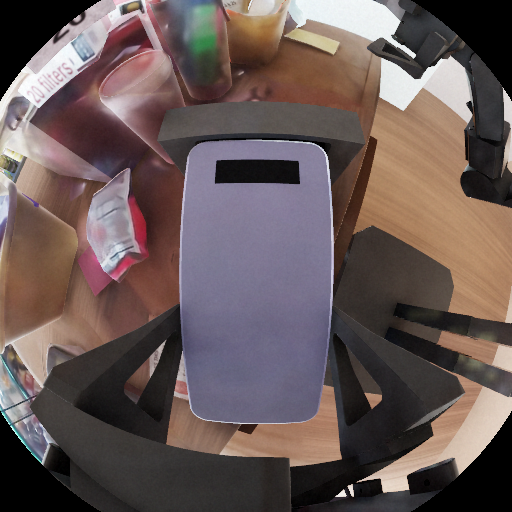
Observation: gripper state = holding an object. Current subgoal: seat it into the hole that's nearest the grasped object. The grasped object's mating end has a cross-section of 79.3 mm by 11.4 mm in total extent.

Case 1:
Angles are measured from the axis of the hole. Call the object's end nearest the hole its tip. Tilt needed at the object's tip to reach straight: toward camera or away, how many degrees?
Away, 3°
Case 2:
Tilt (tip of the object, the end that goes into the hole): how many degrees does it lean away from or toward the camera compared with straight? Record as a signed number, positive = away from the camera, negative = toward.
-3°
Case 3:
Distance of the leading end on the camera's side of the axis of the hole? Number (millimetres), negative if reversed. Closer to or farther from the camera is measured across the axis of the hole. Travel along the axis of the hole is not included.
3.5
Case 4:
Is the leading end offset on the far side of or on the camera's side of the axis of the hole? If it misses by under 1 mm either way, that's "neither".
Camera's side
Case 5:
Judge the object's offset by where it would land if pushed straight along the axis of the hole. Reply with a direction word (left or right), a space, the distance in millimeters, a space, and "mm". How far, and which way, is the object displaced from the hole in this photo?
left 3.3 mm
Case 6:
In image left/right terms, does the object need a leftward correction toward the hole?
No
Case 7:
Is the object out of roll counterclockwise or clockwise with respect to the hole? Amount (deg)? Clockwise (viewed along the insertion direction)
0 degrees
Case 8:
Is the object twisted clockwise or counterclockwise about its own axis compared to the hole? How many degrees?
0 degrees
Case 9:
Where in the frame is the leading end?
[257, 143]
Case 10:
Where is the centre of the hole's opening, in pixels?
[263, 144]
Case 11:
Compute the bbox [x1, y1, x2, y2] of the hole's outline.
[193, 140, 332, 154]
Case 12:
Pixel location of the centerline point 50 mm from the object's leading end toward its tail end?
[256, 227]
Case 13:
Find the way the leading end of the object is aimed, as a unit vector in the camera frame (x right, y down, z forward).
[0.01, -1.00, 0.03]
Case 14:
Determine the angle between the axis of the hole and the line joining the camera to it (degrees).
54 degrees
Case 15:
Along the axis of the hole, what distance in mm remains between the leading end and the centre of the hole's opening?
1.8 mm
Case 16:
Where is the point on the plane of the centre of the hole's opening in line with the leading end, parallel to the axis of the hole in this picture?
[257, 141]
